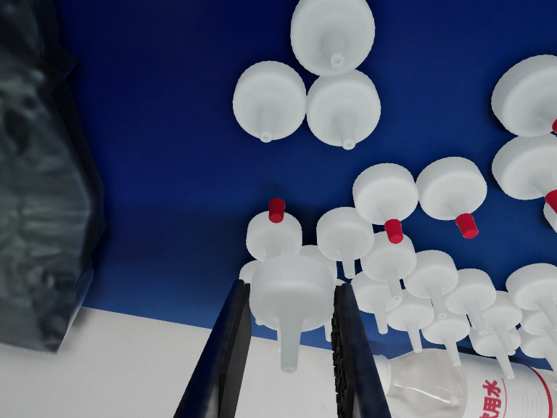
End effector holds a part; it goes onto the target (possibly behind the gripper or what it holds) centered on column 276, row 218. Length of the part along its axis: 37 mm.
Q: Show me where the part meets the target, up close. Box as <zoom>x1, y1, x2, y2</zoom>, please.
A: <zoom>200, 210, 390, 400</zoom>
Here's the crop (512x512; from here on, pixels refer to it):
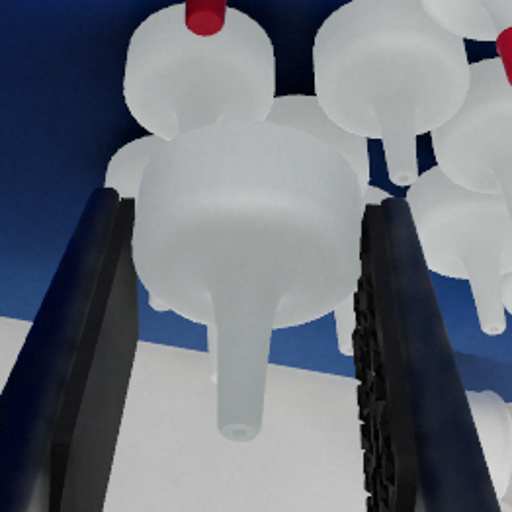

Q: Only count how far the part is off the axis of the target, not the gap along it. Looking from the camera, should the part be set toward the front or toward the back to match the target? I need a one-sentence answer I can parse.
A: It should be set toward the front.

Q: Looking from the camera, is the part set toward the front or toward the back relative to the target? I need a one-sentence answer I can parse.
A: It is set toward the back.

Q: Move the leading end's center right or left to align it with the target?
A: Left

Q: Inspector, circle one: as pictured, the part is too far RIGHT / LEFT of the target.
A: Right
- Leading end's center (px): (250, 194)
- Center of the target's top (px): (204, 24)
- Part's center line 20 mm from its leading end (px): (244, 310)
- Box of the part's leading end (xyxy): [140, 119, 360, 260]
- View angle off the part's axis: 51.0 degrees
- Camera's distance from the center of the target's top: 18.3 cm
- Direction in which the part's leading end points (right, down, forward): [0.06, -0.65, 0.76]
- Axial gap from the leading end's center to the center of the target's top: 33 mm
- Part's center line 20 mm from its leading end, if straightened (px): (248, 311)
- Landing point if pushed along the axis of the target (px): (251, 43)
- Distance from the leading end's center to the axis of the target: 9 mm
